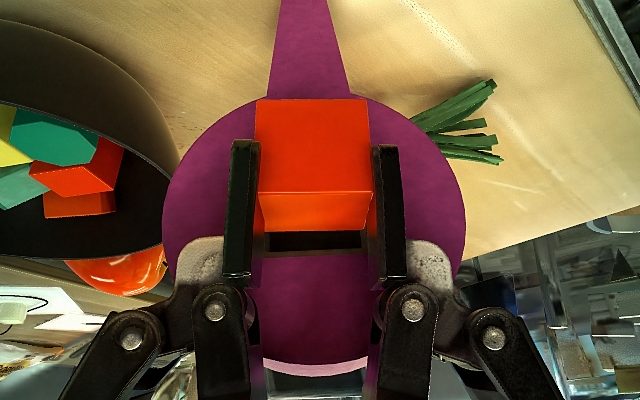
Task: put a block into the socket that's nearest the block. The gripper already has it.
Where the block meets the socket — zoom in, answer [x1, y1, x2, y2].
[220, 70, 410, 260]
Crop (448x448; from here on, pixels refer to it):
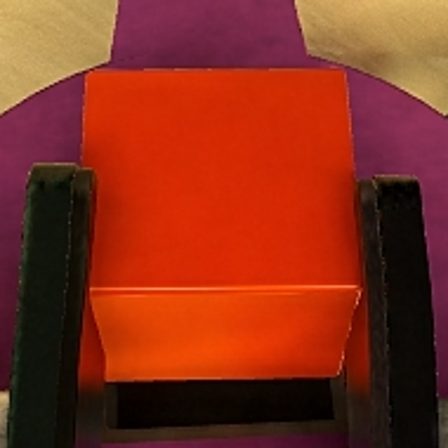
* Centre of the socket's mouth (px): (222, 318)
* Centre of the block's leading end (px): (218, 278)
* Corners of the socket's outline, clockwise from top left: (106, 226), (327, 218), (349, 419), (105, 430)
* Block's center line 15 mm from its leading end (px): (218, 224)
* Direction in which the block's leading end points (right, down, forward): [-0.02, 0.44, 0.90]
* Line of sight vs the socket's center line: 26°
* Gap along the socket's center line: 0.0091 m
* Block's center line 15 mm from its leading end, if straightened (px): (217, 222)
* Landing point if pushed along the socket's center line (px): (218, 307)

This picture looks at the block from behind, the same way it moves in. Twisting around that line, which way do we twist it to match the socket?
Counterclockwise.

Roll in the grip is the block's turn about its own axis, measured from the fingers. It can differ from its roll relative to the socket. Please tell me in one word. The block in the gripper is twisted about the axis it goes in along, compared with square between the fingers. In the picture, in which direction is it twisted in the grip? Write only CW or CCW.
CCW

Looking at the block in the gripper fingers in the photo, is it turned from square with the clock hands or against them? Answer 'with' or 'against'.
against

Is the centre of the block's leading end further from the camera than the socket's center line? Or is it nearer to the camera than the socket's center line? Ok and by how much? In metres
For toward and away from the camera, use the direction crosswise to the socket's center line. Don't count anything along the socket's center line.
0.0019 m further

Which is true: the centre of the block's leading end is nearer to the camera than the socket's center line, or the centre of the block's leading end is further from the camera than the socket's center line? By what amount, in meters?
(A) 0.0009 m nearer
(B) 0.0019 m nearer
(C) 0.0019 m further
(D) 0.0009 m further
C

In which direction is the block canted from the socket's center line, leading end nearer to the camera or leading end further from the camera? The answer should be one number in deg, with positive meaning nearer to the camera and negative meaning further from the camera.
-1

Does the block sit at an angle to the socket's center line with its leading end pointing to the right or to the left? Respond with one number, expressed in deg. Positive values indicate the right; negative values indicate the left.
0
